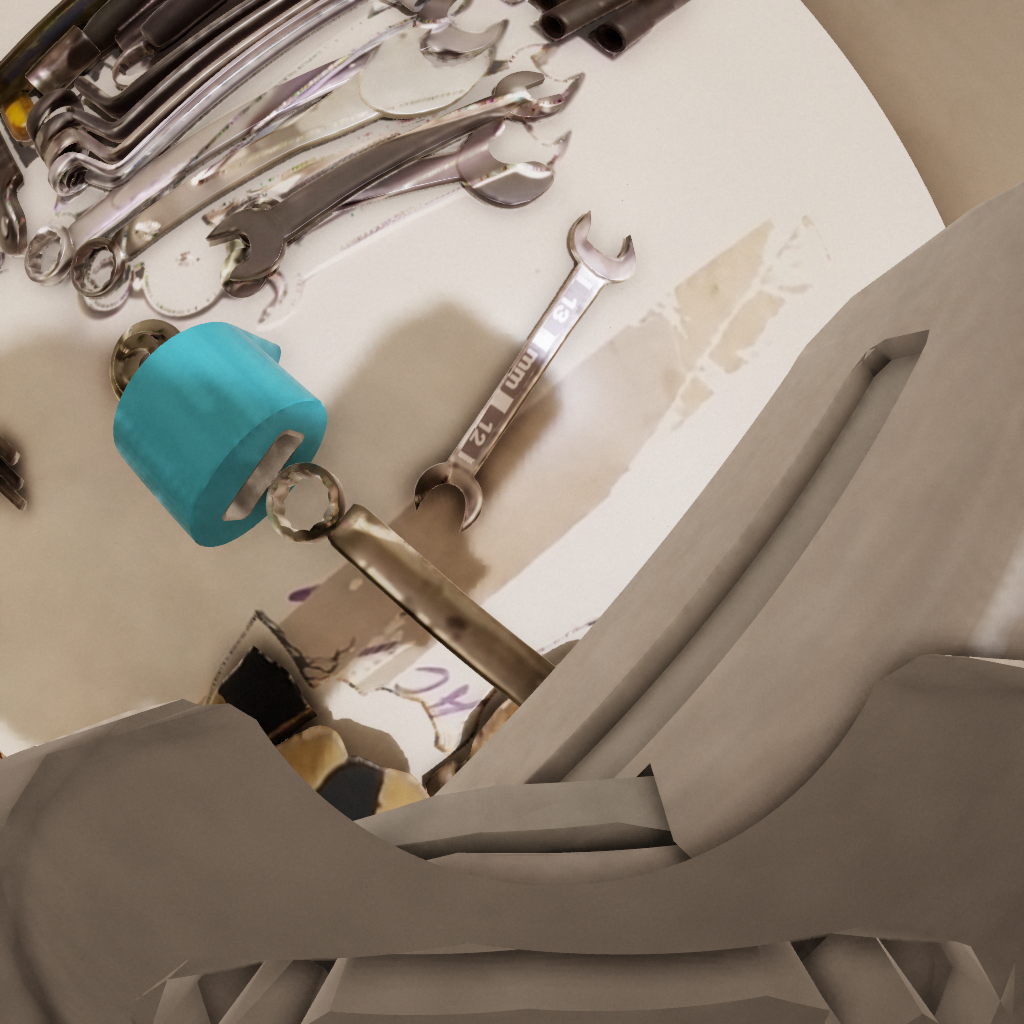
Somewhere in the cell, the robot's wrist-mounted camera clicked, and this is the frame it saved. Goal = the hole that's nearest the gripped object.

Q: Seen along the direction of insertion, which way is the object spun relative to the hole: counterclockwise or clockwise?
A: It's spun clockwise.

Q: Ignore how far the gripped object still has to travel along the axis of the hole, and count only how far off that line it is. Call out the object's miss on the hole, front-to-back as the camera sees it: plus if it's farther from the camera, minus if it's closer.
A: +8.9 mm

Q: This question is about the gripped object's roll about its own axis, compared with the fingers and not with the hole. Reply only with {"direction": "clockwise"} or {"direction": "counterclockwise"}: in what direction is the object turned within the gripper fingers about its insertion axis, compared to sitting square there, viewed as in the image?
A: {"direction": "clockwise"}

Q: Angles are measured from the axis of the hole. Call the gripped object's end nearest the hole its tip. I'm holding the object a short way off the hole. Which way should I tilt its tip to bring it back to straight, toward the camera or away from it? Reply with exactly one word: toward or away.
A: toward

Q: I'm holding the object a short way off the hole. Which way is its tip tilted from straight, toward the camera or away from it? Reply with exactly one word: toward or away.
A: away

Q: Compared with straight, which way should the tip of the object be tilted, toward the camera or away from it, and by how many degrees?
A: Toward the camera, 4.6°
